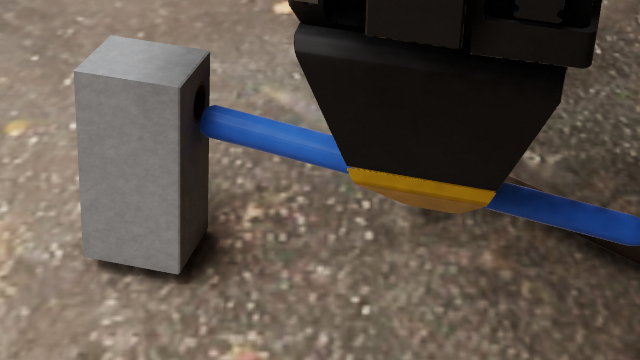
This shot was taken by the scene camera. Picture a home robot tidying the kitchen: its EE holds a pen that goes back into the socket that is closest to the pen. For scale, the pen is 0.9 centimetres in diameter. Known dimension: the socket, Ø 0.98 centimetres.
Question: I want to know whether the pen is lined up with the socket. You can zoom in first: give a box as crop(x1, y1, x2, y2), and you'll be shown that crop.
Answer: crop(170, 50, 300, 180)
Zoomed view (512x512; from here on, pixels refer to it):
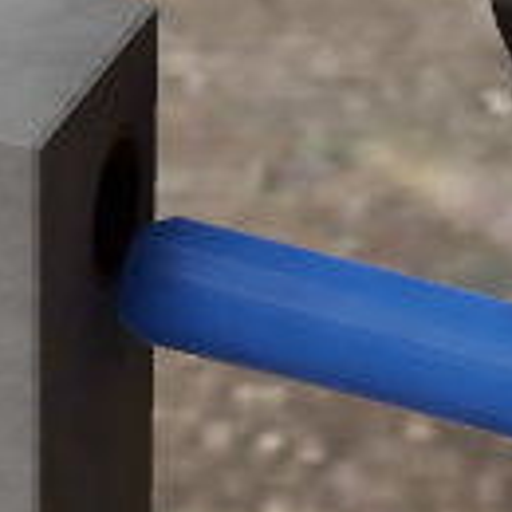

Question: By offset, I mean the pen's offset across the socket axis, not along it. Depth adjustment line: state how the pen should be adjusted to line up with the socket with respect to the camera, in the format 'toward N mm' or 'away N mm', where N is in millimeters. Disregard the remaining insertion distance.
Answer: toward 2.5 mm

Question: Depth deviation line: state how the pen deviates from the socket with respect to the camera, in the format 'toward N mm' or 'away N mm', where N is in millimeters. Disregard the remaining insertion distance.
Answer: away 2.5 mm

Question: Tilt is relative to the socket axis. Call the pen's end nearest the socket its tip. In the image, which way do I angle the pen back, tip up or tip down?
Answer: Tip down

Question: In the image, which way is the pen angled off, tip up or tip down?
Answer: Tip up

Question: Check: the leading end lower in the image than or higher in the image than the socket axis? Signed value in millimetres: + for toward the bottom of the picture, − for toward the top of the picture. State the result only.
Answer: 4.3

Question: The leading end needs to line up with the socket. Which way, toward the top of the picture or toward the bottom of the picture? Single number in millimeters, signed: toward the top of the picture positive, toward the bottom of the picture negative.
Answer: 4.3
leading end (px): (134, 272)
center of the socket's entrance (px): (116, 206)
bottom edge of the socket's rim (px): (104, 278)
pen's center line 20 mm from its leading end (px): (408, 343)
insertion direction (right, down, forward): [-0.97, -0.16, 0.17]
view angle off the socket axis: 73.7°
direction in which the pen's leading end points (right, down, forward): [-0.96, -0.25, 0.11]
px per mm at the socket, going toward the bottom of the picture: 14.5
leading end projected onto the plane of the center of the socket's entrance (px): (116, 269)
